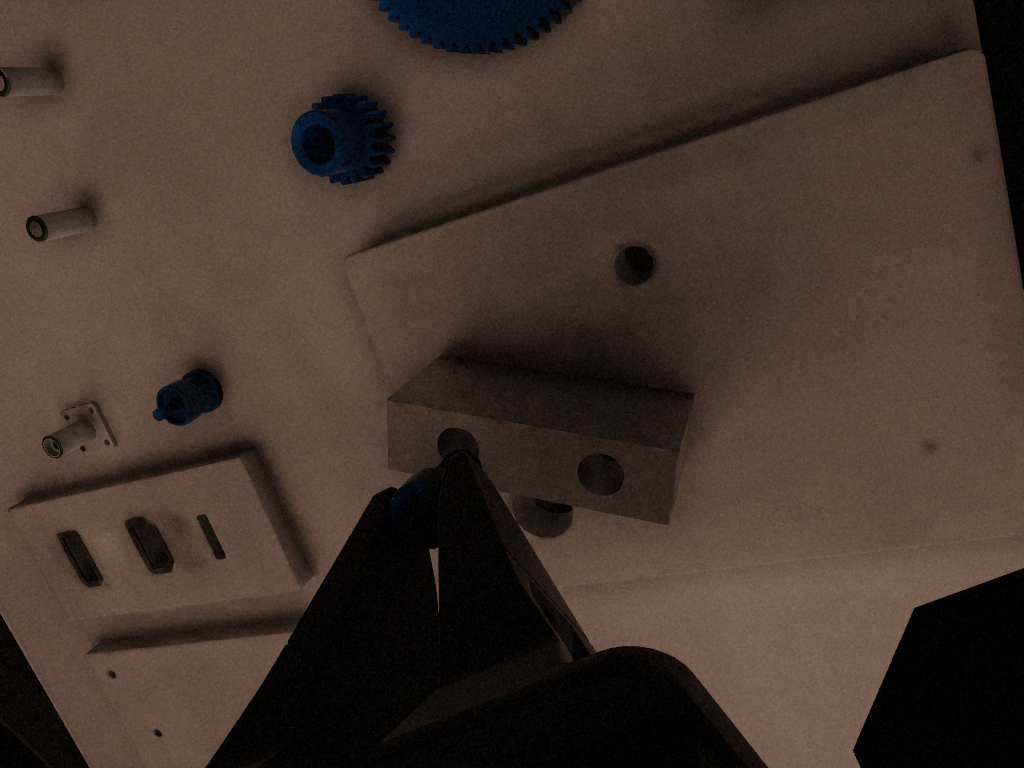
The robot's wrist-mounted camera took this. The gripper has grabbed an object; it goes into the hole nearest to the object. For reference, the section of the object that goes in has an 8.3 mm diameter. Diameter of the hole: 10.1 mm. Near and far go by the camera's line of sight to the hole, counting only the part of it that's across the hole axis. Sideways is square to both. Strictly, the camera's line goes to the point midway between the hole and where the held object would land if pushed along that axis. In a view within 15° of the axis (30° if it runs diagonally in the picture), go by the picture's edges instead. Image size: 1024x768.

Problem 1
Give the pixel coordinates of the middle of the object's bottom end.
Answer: x=463, y=467
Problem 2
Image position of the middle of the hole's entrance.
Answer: x=458, y=448
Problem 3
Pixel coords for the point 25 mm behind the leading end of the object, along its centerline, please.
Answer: x=428, y=509
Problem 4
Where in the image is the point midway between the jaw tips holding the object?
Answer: x=433, y=490
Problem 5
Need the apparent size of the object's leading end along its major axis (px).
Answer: 39 px
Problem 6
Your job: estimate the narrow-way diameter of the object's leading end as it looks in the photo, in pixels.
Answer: 36 px
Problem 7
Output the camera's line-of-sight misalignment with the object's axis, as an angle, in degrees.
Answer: 23°
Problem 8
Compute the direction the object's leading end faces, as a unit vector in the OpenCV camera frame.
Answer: [0.19, -0.19, 0.96]
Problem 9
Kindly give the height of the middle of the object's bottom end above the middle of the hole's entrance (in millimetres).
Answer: 12.3 mm
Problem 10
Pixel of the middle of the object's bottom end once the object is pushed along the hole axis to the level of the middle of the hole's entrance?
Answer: x=482, y=443
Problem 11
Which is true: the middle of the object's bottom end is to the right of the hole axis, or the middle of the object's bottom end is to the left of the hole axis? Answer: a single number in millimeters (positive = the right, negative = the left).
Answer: 3.5
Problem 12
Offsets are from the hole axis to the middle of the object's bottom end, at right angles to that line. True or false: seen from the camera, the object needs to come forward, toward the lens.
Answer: False
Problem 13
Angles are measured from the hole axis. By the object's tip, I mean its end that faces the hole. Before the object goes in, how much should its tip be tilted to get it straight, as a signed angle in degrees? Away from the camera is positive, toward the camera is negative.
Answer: -12°
